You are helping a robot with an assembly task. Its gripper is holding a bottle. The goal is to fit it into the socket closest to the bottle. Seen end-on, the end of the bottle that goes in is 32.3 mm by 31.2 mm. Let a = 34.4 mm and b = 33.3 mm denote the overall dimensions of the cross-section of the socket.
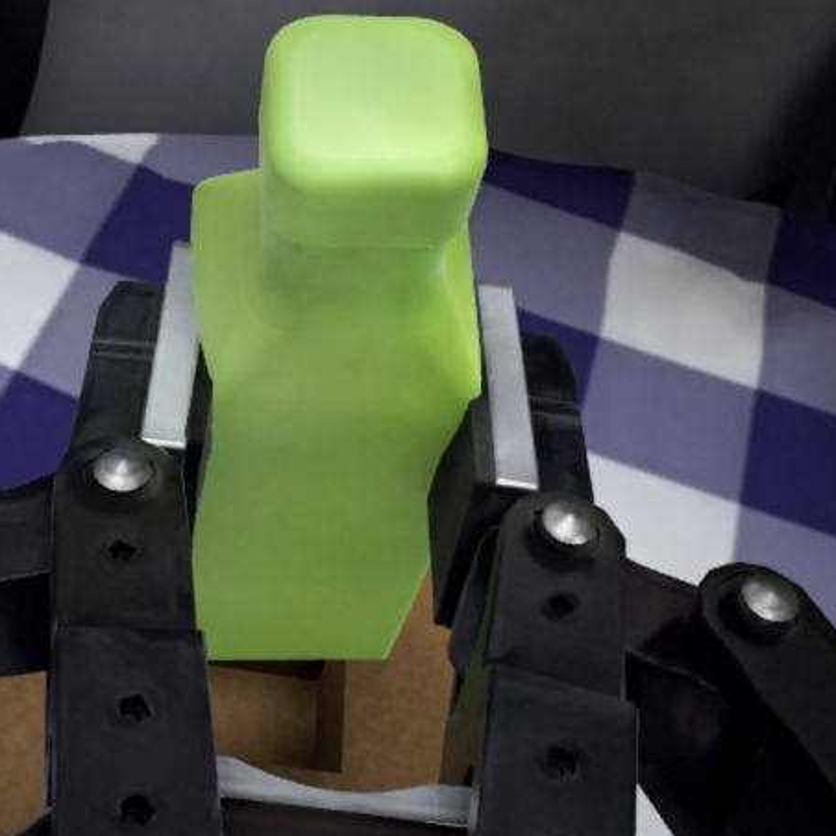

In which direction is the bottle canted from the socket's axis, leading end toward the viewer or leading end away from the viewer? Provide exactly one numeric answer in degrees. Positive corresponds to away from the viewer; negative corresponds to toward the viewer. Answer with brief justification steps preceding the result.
Leading end at [277, 568]
50 mm back along its center line: [306, 430]
If it were straight, that would be at [342, 363]
The difference has a component of 67.8 px toward the viewer
At about 5.8 px/mm, that's 67.8 / 5.8 = 11.7 mm
Its top leans asin(11.7 / 50) = 14° that way, so its leading end points away from the viewer
Answer: 14
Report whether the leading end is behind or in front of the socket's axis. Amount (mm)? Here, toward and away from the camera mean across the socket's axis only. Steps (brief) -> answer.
Leading end at [277, 568], socket at [248, 673]
Gap along the axis ≈ 36.0 mm
Pushed straight in, it lands at [241, 681]
Its miss has a component of 9.7 px toward the viewer
Scale that way ≈ 5.06 px/mm
Offset = 9.7 / 5.06 = 1.9 mm
Answer: in front, 1.9 mm
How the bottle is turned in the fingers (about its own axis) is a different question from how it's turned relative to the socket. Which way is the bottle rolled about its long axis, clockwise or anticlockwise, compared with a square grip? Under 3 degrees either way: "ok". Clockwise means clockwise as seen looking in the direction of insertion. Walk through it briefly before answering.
Across its leading end, its midline runs from [178, 568] to [375, 568]
Square in the fingers, that would run from [179, 557] to [375, 580]
So it's rolled about 7° anticlockwise
Answer: anticlockwise
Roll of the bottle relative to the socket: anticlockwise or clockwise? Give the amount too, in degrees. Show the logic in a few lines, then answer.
Across its leading end, its midline runs from [178, 568] to [375, 568]
Matched to the socket, that would run from [179, 557] to [375, 579]
So it's rolled about 6° anticlockwise
Answer: anticlockwise, 6 degrees
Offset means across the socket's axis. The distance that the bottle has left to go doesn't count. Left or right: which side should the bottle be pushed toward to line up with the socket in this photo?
right
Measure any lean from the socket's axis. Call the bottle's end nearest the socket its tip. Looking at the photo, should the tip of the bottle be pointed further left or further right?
It should be pointed further left.
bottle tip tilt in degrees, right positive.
2
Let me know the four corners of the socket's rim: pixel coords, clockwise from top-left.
[161, 578], [347, 606], [341, 774], [139, 746]
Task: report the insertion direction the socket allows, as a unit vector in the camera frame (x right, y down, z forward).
[-0.17, 0.65, 0.74]
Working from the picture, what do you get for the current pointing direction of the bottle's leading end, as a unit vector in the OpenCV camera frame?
[-0.07, 0.48, 0.88]
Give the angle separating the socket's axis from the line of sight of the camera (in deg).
31 degrees
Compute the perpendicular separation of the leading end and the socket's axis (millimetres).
2.0 mm
